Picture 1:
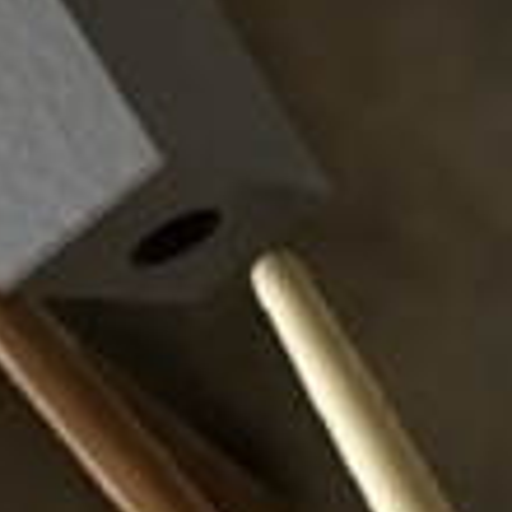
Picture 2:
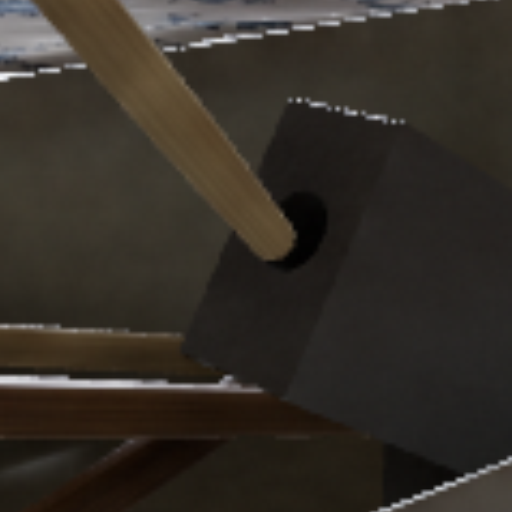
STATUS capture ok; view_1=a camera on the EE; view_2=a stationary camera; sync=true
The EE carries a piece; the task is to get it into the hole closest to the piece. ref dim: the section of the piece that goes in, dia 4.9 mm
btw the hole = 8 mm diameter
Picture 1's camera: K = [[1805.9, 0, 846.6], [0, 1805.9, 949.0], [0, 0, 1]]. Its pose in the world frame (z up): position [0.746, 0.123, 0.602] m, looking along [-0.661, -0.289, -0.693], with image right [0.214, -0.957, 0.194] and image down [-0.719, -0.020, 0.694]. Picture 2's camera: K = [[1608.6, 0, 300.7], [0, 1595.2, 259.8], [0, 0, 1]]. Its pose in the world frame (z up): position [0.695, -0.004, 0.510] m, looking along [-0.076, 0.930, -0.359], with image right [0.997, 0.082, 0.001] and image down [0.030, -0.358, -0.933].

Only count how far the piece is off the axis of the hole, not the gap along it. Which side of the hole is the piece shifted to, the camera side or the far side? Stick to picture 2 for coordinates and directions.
The camera side, 5 mm.

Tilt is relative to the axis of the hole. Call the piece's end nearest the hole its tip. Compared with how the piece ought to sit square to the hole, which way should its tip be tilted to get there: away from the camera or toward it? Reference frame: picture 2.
Toward it

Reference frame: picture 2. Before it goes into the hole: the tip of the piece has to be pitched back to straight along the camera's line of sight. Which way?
Toward the lens

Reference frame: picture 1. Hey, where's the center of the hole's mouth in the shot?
(175, 238)

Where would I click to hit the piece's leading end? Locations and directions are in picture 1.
(271, 264)

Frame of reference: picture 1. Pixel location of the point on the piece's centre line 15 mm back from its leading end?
(363, 424)

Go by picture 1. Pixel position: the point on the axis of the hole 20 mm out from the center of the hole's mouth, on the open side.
(325, 471)

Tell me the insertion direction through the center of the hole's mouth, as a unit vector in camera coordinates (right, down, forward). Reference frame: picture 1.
[-0.51, -0.84, -0.18]

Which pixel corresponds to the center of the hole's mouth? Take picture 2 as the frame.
(293, 230)

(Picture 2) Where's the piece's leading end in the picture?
(279, 246)

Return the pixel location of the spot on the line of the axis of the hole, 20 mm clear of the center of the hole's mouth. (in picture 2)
(135, 148)

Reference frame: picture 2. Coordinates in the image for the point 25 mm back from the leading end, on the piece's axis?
(125, 60)

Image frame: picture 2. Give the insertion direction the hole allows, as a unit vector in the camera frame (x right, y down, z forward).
[0.66, 0.33, 0.68]

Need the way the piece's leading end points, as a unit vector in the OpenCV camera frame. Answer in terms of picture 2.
[0.46, 0.57, 0.68]

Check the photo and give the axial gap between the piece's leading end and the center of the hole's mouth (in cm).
0.5 cm

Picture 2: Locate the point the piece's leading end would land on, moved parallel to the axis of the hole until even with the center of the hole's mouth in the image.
(315, 265)

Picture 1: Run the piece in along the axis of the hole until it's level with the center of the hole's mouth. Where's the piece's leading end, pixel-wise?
(234, 206)
